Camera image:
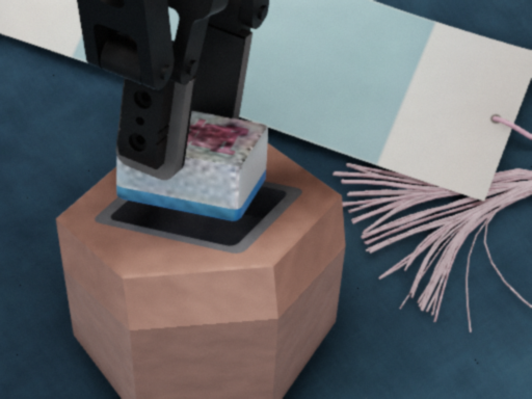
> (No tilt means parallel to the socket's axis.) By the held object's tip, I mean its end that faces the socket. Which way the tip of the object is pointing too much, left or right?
It points too much to the left.
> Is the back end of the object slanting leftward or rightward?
It slants rightward.
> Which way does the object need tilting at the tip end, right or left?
Right
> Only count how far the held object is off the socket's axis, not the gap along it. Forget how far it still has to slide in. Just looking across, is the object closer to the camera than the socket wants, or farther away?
farther away
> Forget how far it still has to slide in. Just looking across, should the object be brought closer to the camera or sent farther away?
closer
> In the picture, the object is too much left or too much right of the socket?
Too much left
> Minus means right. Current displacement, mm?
1.7 mm
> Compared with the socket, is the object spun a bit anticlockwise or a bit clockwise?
anticlockwise
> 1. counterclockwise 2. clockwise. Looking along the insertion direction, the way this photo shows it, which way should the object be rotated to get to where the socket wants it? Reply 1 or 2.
2
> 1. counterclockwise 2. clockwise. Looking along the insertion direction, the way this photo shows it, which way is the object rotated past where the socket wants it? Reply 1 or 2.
1
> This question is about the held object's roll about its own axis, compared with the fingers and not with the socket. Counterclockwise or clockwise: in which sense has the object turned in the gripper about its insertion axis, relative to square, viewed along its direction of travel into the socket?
Counterclockwise
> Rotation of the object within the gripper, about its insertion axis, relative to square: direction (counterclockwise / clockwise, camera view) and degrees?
counterclockwise, 10°
